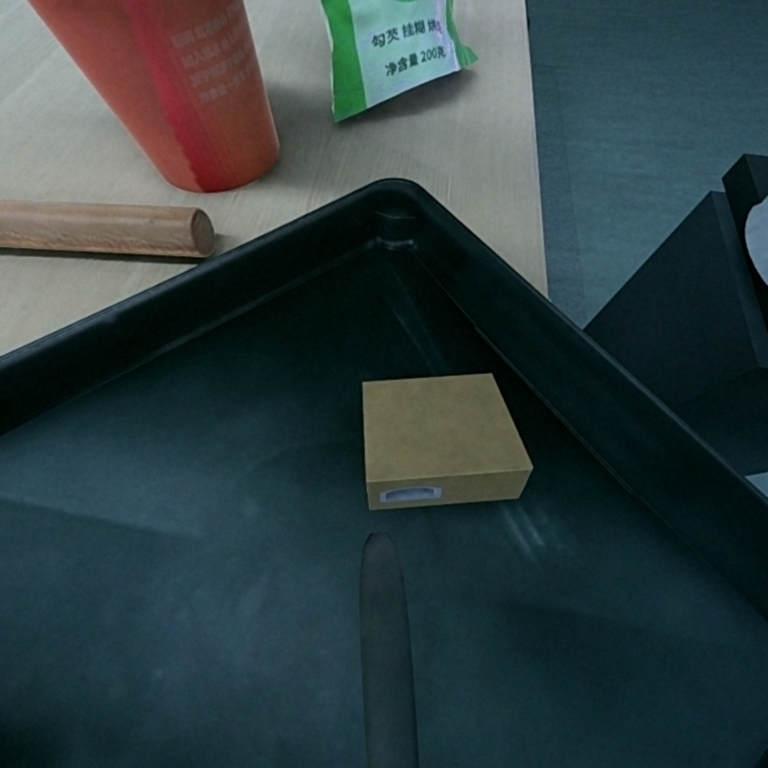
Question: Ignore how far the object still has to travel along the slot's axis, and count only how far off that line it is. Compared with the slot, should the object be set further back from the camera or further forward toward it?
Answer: Further forward

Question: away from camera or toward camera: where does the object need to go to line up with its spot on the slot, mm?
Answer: toward camera, 1.7 mm

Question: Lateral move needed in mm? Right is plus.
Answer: 10.3 mm

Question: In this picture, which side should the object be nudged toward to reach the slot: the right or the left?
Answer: It should be nudged toward the right.

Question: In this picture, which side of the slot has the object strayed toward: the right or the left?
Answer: It has strayed toward the left.

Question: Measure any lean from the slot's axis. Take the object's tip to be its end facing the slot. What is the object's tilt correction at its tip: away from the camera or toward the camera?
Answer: The tip needs 18° toward the camera.

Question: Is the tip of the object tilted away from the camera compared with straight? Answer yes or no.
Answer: yes

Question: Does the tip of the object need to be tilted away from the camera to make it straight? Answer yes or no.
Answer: no
